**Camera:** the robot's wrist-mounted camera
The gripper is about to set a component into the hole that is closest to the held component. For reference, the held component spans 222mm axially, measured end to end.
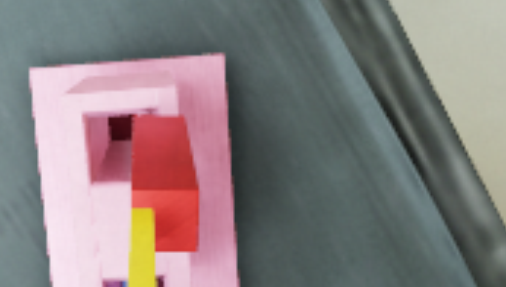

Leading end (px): (158, 139)
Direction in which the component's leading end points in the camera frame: [-0.04, -0.33, 0.94]
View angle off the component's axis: 17°

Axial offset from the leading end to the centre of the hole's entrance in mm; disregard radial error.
Unclear when looking along the axis: roughly 0 to 9 mm. A look from the side would settle it.
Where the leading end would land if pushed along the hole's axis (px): (158, 138)
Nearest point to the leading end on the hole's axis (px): (123, 149)

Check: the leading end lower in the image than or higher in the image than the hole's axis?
Higher

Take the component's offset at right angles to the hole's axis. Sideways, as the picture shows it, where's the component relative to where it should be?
Too far right

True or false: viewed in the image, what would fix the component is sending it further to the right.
False

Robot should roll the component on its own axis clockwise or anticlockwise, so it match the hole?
anticlockwise

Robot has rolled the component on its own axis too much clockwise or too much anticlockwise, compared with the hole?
clockwise

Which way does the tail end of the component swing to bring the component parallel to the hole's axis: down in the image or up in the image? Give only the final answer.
Up

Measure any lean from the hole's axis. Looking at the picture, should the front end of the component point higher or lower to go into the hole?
lower

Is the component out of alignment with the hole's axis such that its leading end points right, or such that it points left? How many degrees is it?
Left, 1°
